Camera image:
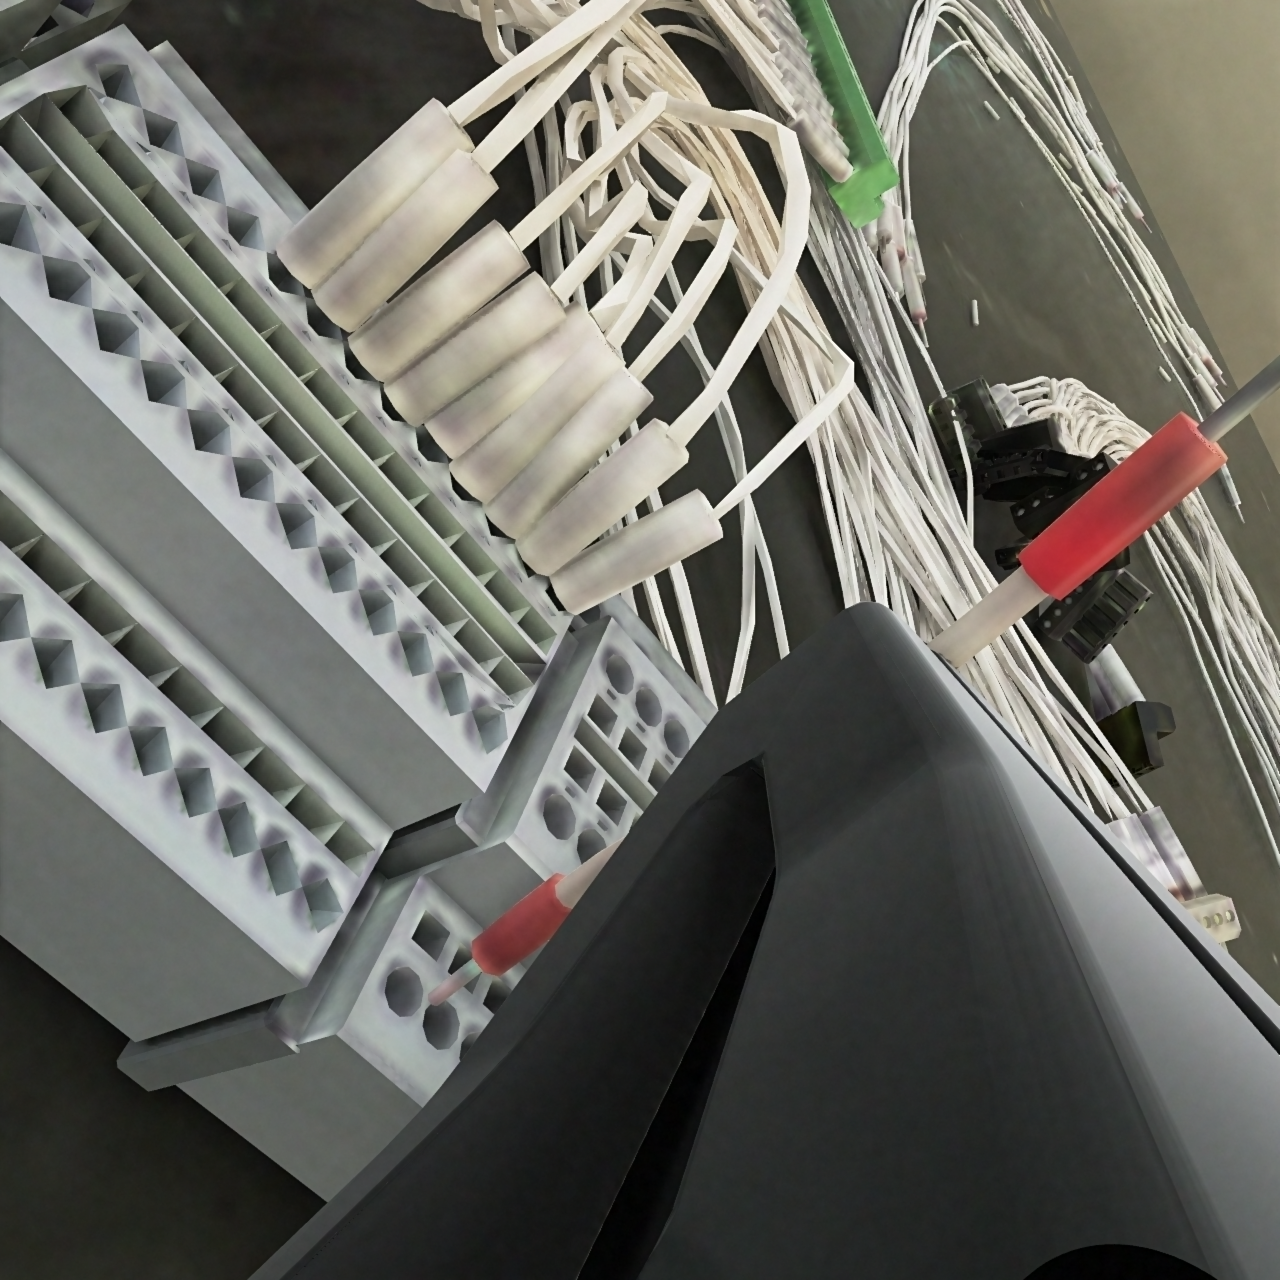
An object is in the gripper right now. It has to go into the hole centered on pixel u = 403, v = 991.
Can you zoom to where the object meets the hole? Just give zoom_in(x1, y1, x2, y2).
zoom_in(50, 680, 650, 1280)
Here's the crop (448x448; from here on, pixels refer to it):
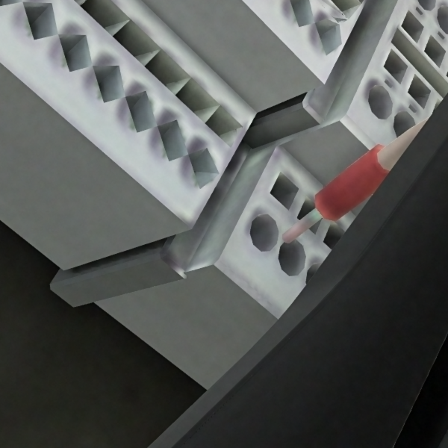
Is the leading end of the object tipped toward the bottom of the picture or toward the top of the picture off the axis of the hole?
Down
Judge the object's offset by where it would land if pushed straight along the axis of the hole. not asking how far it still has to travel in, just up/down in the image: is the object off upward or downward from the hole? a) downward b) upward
a
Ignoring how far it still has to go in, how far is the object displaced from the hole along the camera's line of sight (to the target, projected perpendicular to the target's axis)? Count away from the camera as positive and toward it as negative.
-6.0 mm
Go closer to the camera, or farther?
Farther.
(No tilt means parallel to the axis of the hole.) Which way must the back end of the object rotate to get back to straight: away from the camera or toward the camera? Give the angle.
Away from the camera, 2.9°
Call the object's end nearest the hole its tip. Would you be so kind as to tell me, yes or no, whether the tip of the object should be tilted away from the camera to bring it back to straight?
No
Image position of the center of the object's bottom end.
(286, 238)
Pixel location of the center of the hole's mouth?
(264, 232)
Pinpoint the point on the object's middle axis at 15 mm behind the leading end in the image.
(367, 176)
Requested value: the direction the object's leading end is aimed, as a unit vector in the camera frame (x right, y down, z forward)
[-0.64, 0.56, 0.53]
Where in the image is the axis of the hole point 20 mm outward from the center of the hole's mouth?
(384, 196)
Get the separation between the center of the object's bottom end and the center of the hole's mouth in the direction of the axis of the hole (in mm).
9.9
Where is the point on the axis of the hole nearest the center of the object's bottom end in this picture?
(320, 215)
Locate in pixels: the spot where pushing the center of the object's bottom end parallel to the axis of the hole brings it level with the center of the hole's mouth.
(229, 254)
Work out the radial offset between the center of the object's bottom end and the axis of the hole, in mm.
6.1
